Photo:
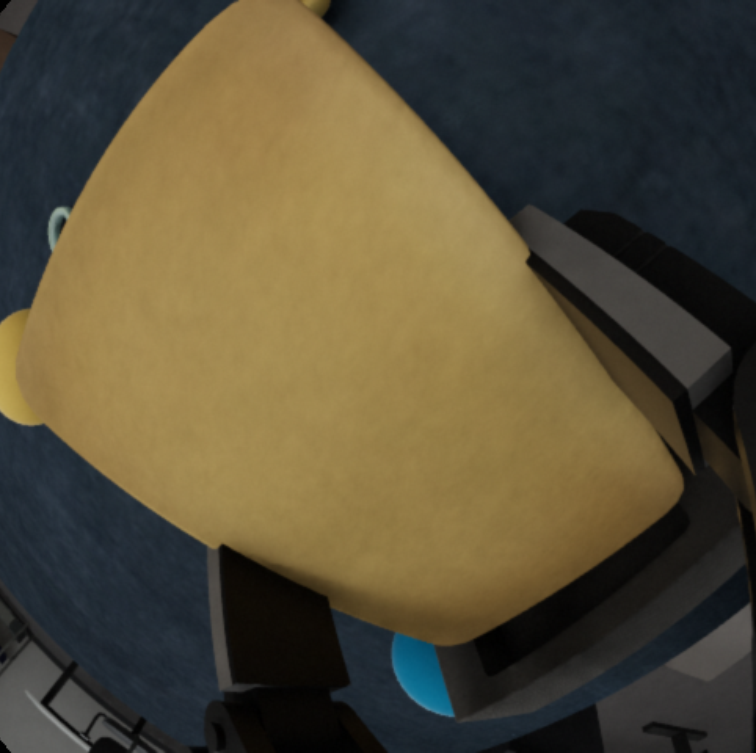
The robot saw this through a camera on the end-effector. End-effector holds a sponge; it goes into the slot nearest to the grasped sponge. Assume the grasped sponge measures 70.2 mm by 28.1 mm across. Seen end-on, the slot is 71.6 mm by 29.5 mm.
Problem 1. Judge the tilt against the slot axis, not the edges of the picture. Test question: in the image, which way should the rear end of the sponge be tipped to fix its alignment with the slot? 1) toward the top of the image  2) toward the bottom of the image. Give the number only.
2
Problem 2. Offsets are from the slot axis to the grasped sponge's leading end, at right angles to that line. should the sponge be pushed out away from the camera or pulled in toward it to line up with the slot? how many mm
pushed out away from the camera, 1.6 mm
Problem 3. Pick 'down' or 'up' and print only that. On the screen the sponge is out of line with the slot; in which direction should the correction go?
down
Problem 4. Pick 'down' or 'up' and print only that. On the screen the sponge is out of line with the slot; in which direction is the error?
up
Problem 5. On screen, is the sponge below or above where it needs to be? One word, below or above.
above
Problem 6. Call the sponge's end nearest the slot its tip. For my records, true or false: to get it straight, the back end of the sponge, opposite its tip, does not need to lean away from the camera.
False
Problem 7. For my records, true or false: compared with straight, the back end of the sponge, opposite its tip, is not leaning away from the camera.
True
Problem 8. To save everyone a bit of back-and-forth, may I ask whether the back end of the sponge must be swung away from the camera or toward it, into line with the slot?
Away
